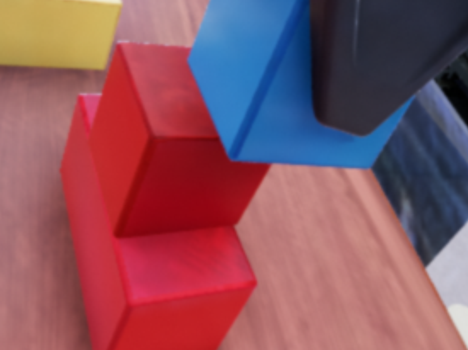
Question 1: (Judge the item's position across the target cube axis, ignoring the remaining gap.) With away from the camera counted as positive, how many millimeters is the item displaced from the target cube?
-8 mm
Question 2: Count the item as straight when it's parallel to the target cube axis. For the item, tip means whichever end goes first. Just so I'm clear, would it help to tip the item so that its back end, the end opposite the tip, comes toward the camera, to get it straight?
Yes
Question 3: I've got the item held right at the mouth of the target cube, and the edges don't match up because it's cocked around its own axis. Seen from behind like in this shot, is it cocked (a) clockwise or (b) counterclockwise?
a
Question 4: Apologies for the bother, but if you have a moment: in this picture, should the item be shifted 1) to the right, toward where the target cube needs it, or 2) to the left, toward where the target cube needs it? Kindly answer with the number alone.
2
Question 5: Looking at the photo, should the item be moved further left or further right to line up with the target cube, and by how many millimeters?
Further left, 15 mm
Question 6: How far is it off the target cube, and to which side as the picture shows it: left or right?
15 mm to the right
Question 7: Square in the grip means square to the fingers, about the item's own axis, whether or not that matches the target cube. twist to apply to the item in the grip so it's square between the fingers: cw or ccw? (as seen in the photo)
ccw
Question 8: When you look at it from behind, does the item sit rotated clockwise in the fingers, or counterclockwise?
clockwise
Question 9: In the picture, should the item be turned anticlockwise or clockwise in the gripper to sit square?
anticlockwise
